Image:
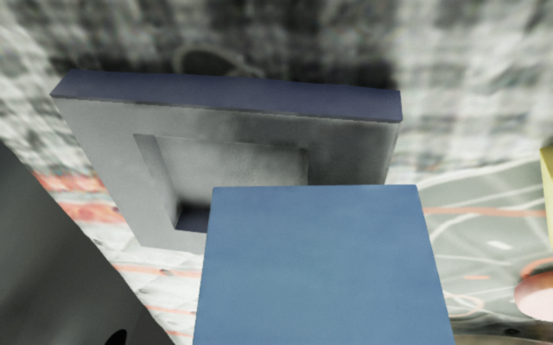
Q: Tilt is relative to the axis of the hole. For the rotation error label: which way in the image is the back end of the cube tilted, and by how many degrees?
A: Right, 8°

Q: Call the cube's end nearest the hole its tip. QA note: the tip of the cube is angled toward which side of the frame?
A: Left

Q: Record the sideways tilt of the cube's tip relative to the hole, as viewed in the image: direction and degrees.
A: Left, 8°

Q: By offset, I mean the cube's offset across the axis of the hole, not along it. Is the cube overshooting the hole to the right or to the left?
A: right

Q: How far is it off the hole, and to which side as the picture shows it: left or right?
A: 32.2 mm to the right

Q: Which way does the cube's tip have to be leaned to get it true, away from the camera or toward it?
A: Away

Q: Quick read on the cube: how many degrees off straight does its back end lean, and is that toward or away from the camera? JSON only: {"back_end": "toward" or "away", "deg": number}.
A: {"back_end": "away", "deg": 3}

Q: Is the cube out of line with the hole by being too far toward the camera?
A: Yes

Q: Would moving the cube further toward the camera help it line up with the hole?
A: No
